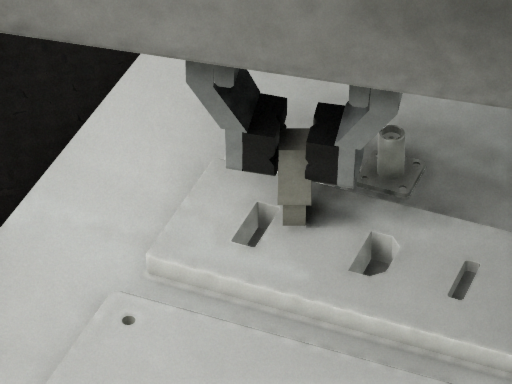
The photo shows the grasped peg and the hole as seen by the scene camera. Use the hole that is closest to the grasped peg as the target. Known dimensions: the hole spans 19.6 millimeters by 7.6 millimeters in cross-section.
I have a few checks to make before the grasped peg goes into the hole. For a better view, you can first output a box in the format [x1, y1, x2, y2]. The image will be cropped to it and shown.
[170, 60, 390, 280]
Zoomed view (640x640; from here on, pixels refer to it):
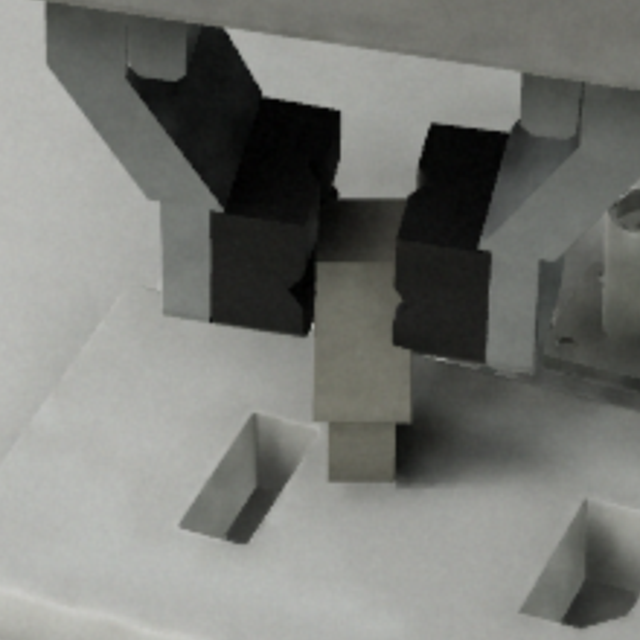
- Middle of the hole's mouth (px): (250, 476)
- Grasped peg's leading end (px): (360, 420)
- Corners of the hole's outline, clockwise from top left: (254, 410), (322, 428), (245, 545), (176, 526)
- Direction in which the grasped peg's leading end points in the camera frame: [0.00, 0.74, 0.68]
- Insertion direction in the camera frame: [0.02, 0.77, 0.64]
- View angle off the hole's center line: 49.6°
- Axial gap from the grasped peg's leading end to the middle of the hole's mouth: 2.1 mm
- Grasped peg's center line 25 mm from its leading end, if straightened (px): (357, 226)
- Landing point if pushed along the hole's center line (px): (361, 436)
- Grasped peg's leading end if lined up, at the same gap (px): (249, 460)

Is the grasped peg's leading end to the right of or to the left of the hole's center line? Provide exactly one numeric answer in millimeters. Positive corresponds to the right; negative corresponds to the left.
11.4

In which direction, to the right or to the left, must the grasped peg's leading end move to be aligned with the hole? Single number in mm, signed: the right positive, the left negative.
-11.4

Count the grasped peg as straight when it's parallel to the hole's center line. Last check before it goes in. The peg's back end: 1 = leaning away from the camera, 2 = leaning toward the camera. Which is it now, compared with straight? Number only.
2

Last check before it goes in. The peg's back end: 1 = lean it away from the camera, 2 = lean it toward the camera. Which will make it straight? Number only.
1

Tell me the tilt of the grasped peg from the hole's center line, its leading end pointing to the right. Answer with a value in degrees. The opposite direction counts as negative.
-1.3

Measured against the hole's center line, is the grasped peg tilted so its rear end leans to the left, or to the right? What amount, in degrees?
Right, 1.3°

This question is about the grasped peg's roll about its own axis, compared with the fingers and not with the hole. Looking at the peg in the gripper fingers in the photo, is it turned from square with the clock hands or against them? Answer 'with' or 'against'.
against

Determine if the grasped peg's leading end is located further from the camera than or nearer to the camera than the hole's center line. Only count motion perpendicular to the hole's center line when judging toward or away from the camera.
Further

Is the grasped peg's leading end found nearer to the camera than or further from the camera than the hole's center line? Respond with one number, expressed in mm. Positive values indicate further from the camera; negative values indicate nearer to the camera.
6.0

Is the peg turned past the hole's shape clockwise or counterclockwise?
counterclockwise

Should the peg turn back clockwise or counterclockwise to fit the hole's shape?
clockwise
